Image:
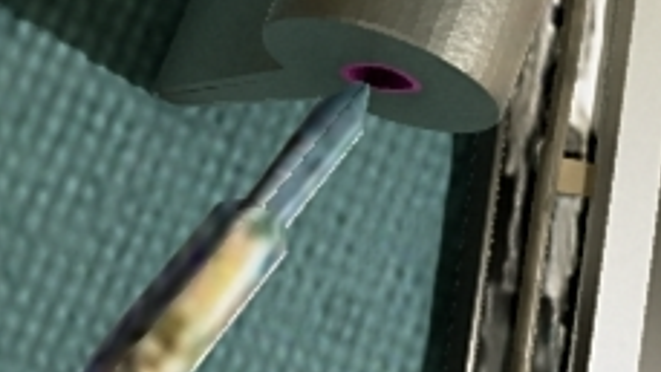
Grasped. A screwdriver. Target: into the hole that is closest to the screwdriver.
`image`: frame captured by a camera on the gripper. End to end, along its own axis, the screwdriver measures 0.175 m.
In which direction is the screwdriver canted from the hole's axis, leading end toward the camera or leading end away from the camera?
toward

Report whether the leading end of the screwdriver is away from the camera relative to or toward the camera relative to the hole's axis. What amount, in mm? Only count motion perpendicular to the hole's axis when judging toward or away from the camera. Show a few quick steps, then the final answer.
Leading end at (364, 82), hole at (378, 78)
Gap along the axis ≈ 2.4 mm
Pushed straight in, it lands at (371, 64)
Its miss has a component of 10.1 px toward the camera
Scale that way ≈ 2.74 px/mm
Offset = 10.1 / 2.74 = 3.7 mm
So: toward, 3.7 mm

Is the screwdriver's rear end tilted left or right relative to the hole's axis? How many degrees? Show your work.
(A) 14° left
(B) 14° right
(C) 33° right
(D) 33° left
Leading end at (364, 82)
30 mm back along its center line: (213, 287)
If it were straight, that would be at (271, 318)
The difference has a component of 65.4 px left
At about 8.7 px/mm, that's 65.4 / 8.7 = 7.5 mm
Its rear end leans asin(7.5 / 30) = 14° that way, so its leading end points right
So: A
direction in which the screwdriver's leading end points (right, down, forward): [0.59, -0.80, 0.07]
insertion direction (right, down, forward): [0.38, -0.91, 0.15]
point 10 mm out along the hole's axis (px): (349, 153)
